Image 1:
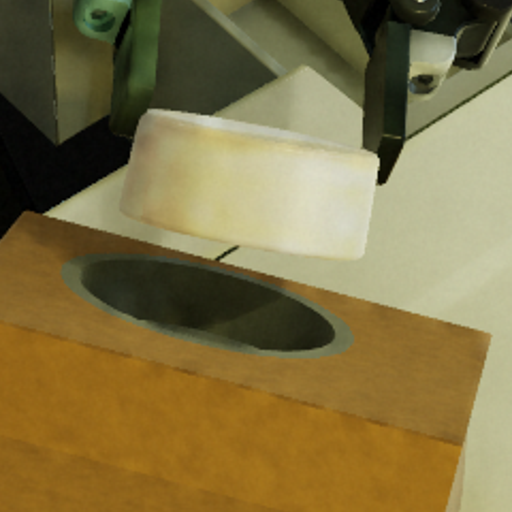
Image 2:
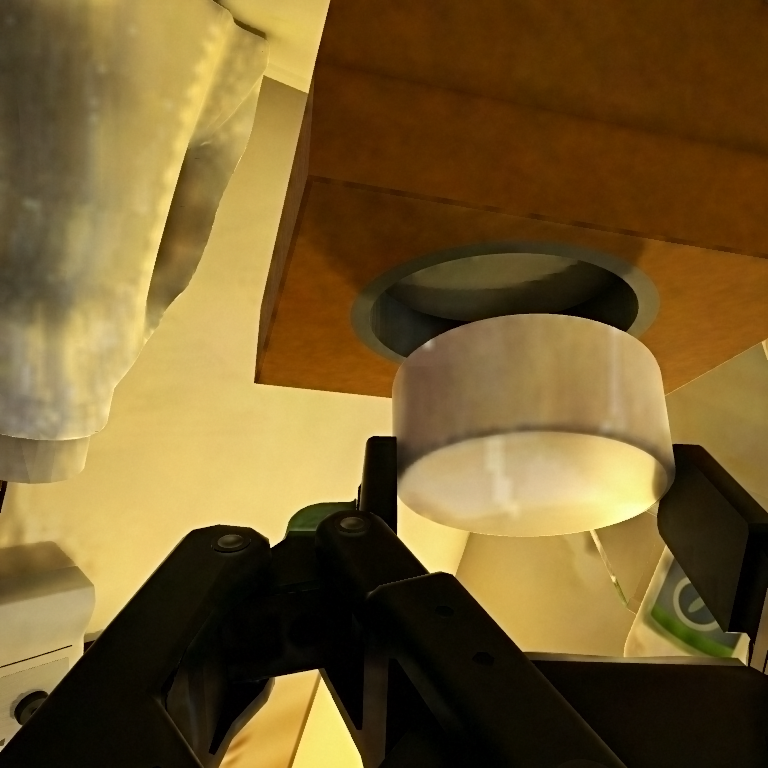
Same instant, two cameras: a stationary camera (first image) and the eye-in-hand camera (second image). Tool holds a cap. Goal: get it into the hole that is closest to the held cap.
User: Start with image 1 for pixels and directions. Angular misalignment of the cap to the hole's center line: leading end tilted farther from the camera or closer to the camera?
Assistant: Closer

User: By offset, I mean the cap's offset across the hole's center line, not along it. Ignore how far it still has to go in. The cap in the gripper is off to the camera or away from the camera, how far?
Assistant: Away from the camera, 2.7 mm.

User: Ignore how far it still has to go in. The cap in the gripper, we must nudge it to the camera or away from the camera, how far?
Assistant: To the camera, 2.7 mm.

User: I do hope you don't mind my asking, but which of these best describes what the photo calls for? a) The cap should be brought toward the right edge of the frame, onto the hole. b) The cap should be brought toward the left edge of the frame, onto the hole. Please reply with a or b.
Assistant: b

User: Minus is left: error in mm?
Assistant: 3.8 mm

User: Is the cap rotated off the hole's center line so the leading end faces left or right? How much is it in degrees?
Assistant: Right, 3 deg
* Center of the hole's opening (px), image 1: [207, 304]
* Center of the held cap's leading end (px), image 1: [239, 236]
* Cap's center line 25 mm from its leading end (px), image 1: [259, 137]
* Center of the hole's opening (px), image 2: [500, 322]
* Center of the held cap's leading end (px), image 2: [522, 387]
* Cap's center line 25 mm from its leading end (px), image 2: [529, 485]
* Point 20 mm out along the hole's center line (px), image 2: [503, 397]
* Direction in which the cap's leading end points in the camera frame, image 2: [0.03, -0.86, 0.51]
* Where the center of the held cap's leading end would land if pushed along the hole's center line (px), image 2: [518, 319]
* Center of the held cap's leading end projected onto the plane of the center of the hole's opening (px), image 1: [222, 305]

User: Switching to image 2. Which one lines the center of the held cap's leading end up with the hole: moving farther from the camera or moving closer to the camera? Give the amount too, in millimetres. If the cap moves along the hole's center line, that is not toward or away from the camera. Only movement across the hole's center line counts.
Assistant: Farther, 1.2 mm

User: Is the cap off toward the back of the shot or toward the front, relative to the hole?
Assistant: Toward the front
